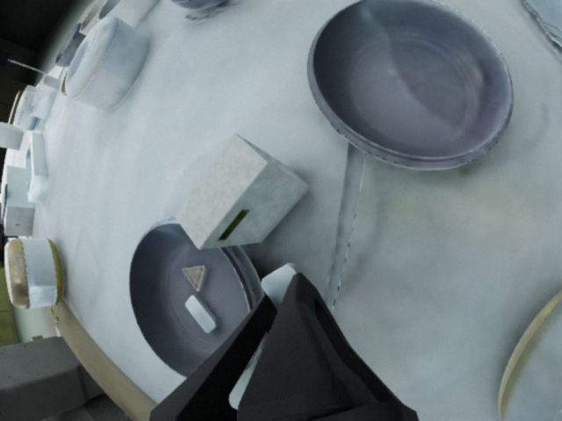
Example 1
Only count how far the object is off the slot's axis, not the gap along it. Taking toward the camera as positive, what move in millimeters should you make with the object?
-5 mm
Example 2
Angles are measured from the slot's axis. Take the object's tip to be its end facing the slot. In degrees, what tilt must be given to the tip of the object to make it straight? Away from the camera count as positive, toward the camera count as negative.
+11°
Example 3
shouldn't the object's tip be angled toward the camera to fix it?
no
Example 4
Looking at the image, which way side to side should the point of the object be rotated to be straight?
Left
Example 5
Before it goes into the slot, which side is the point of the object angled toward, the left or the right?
It's angled toward the right.
